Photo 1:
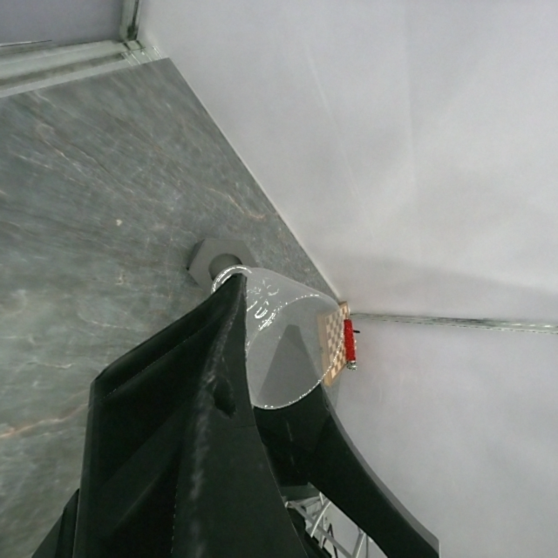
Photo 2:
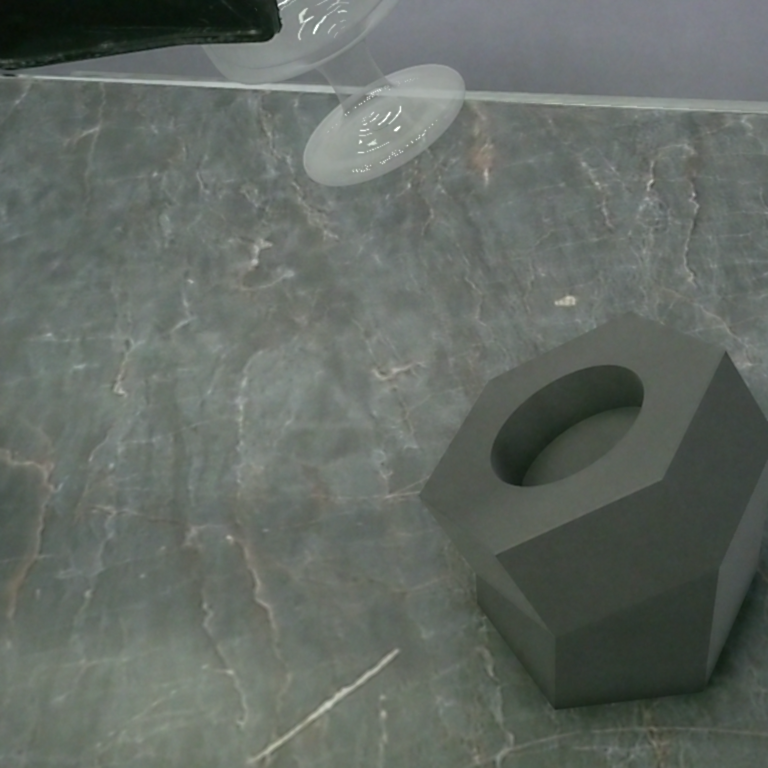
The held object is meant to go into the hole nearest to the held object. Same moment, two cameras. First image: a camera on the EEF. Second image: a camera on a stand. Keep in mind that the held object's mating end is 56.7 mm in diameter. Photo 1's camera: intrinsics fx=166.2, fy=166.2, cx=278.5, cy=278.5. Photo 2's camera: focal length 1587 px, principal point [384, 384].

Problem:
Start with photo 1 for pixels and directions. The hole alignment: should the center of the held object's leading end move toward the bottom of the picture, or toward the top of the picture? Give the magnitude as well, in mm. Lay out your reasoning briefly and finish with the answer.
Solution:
Leading end at [238, 289], hole at [226, 270]
Gap along the axis ≈ 123.0 mm
Pushed straight in, it lands at [224, 267]
Its miss has a component of 3.2 px toward the top of the picture
Scale that way ≈ 0.56 px/mm
Offset = 3.2 / 0.56 = 5.7 mm
=> Down, 5.7 mm

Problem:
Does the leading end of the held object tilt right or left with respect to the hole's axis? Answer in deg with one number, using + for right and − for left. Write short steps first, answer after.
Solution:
Leading end at [238, 289]
50 mm back along its center line: [255, 307]
If it were straight, that would be at [249, 309]
The difference has a component of 6.2 px right
At about 1.17 px/mm, that's 6.2 / 1.17 = 5.3 mm
Its rear end leans asin(5.3 / 50) = 6° that way, so its leading end points left
=> -6

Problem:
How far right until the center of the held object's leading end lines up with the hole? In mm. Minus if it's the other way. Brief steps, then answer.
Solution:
Leading end at [238, 289], hole at [226, 270]
Gap along the axis ≈ 123.0 mm
Pushed straight in, it lands at [224, 267]
Its miss has a component of 1.7 px left
Scale that way ≈ 0.59 px/mm
Offset = 1.7 / 0.59 = 2.9 mm
=> 2.9

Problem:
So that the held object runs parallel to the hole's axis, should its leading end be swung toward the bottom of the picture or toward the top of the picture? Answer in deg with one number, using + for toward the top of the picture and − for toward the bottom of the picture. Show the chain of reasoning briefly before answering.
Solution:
Leading end at [238, 289]
50 mm back along its center line: [255, 307]
If it were straight, that would be at [249, 309]
The difference has a component of 0.5 px toward the top of the picture
At about 1.07 px/mm, that's 0.5 / 1.07 = 0.5 mm
Its rear end leans asin(0.5 / 50) = 1° that way, so its leading end points toward the bottom of the picture
=> 1

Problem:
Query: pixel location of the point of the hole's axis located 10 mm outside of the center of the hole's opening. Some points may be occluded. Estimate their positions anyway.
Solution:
[227, 271]

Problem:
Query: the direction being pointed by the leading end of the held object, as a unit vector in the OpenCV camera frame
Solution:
[-0.50, -0.24, 0.83]

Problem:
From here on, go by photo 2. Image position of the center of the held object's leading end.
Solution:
[386, 130]

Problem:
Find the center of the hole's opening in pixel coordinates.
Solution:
[565, 424]

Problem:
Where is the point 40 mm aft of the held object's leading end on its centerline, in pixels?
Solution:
[324, 25]

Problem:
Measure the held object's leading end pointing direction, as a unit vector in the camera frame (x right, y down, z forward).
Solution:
[0.47, 0.70, 0.54]

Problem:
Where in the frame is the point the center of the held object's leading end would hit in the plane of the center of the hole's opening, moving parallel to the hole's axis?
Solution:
[572, 411]

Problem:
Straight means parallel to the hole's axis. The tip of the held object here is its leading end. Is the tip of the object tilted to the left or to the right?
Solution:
The tip is tilted to the left.

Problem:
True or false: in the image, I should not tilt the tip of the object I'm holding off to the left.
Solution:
True
